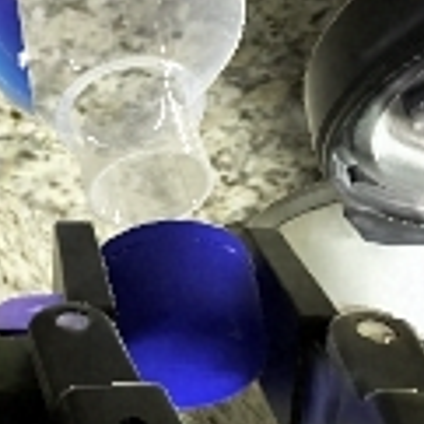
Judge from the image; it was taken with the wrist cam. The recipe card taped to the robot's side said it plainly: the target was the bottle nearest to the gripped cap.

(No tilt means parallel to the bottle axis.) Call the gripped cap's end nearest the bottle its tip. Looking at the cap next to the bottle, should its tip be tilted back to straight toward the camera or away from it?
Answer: Its tip should be tilted back toward the camera.

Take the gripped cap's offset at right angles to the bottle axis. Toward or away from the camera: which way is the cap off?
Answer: Away from the camera

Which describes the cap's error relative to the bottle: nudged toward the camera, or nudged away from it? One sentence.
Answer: It's nudged away from the camera.

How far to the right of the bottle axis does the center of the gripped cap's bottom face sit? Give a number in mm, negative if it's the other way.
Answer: -1
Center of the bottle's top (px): (149, 189)
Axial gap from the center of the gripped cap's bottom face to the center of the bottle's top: 18 mm
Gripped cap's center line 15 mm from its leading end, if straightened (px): (187, 347)
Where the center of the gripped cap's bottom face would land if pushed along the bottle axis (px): (147, 196)
